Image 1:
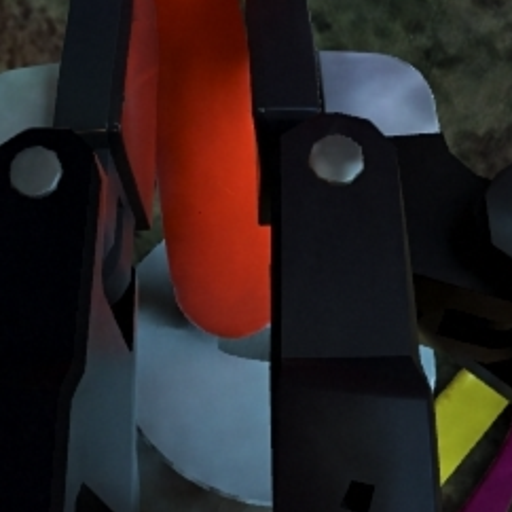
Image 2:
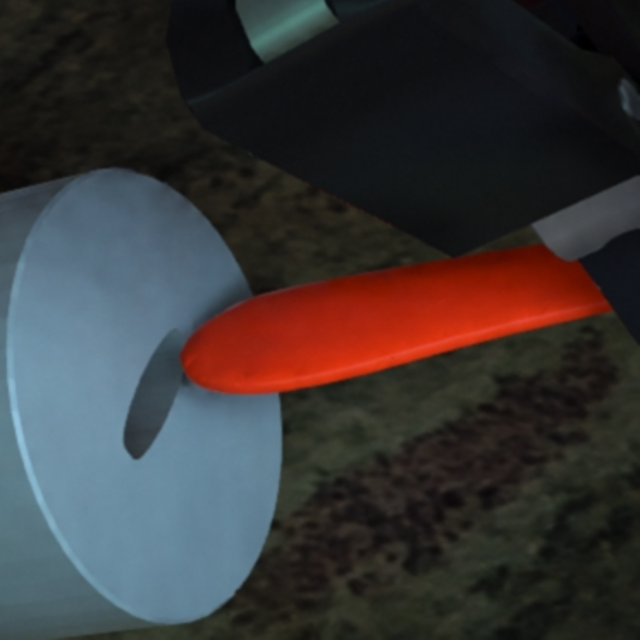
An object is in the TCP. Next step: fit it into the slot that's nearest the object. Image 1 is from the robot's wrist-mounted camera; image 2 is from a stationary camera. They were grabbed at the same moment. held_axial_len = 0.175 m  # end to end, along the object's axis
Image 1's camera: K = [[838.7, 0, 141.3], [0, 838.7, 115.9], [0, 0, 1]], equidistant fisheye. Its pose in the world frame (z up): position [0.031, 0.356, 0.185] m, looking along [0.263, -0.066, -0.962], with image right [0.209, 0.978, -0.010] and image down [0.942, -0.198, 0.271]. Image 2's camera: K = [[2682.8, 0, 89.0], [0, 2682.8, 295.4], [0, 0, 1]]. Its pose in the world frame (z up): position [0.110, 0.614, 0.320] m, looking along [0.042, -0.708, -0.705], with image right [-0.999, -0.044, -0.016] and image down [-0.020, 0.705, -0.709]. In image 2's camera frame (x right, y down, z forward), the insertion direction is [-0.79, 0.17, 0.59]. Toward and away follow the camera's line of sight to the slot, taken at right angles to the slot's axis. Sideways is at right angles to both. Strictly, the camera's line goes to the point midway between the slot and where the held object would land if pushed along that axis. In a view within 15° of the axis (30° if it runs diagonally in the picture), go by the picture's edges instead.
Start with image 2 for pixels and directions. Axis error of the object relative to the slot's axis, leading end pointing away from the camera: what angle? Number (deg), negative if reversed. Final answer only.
-18

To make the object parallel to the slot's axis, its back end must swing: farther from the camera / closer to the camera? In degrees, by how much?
18° closer
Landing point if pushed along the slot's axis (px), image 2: [179, 358]
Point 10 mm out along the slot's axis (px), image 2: [215, 381]

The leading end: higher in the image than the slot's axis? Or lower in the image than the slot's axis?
Higher
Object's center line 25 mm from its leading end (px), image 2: [352, 324]
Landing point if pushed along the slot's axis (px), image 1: [235, 336]
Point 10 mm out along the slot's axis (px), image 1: [290, 318]
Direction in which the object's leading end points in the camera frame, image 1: [0.15, 0.80, 0.58]

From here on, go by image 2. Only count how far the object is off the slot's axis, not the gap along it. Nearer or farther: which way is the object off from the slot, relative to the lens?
Farther

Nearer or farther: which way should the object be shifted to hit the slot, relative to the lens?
Nearer
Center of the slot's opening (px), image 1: [278, 344]
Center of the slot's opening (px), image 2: [156, 392]
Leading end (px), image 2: [180, 358]
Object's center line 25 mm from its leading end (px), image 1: [224, 242]
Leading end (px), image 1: [235, 335]
